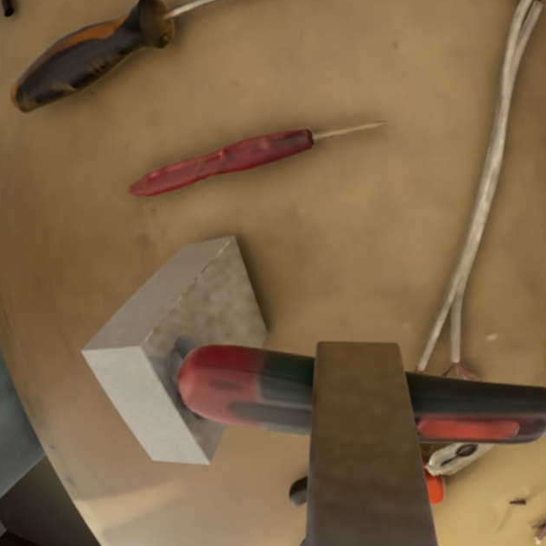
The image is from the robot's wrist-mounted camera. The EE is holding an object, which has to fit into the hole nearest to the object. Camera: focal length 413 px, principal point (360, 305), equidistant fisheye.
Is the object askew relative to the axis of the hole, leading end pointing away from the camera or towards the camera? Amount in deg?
towards, 10°
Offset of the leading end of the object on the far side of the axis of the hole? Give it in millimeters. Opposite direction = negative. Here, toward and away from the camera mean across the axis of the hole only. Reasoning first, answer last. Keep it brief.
Leading end at (187, 379), hole at (193, 378)
Gap along the axis ≈ 2.6 mm
Pushed straight in, it lands at (182, 379)
Its miss has a component of 11.8 px towards the camera
Scale that way ≈ 1.5 px/mm
Offset = 11.8 / 1.5 = 7.9 mm
Answer: -7.9
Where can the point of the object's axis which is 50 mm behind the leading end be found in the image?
(325, 398)
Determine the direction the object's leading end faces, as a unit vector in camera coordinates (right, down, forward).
[-0.99, -0.10, 0.02]
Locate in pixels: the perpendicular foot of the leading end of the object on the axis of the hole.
(199, 378)
